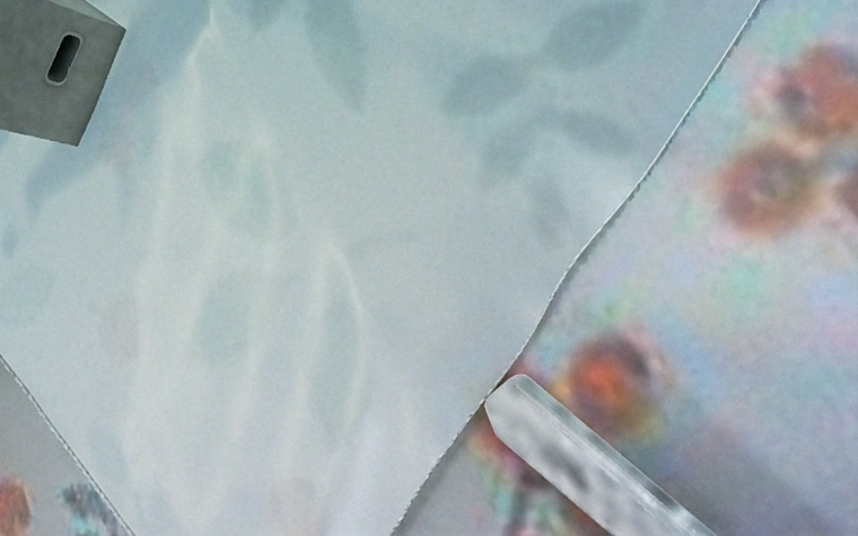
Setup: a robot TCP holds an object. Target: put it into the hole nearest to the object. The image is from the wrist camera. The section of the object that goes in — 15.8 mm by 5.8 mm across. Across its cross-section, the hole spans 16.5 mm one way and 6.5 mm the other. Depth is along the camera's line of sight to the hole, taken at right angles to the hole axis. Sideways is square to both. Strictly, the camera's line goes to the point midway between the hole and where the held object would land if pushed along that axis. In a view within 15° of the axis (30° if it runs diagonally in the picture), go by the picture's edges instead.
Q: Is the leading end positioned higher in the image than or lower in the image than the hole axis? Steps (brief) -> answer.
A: Leading end at [492, 391], hole at [64, 58]
Gap along the axis ≈ 186.8 mm
Pushed straight in, it lands at [63, 51]
Its miss has a component of 5.9 px toward the top of the picture
Scale that way ≈ 3.08 px/mm
Offset = 5.9 / 3.08 = 1.9 mm
So: Higher
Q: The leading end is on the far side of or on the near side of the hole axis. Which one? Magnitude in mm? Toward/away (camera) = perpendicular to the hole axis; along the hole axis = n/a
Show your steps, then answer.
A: Leading end at [492, 391], hole at [64, 58]
Gap along the axis ≈ 186.8 mm
Pushed straight in, it lands at [63, 51]
Its miss has a component of 5.2 px to the near side
Scale that way ≈ 2.72 px/mm
Offset = 5.2 / 2.72 = 1.9 mm
So: 1.9 mm to the near side
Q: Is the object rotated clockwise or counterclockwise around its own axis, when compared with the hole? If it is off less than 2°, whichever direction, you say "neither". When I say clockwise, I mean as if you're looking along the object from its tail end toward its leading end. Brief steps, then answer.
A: Across its leading end, its midline runs from [484, 404] to [499, 378]
Matched to the hole, that would run from [482, 405] to [501, 377]
So it's rolled about 16° counterclockwise
So: Counterclockwise
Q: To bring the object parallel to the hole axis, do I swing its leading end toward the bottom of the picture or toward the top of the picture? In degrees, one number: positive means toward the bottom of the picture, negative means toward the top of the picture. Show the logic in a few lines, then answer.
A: Leading end at [492, 391]
30 mm back along its center line: [598, 481]
If it were straight, that would be at [599, 476]
The difference has a component of 3.6 px toward the bottom of the picture
At about 4.77 px/mm, that's 3.6 / 4.77 = 0.8 mm
Its tail end leans asin(0.8 / 30) = 2° that way, so its leading end points toward the top of the picture
So: 2
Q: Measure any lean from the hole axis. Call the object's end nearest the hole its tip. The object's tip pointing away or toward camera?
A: toward
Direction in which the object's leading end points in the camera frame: [-0.72, -0.57, 0.39]
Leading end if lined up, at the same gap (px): [489, 400]
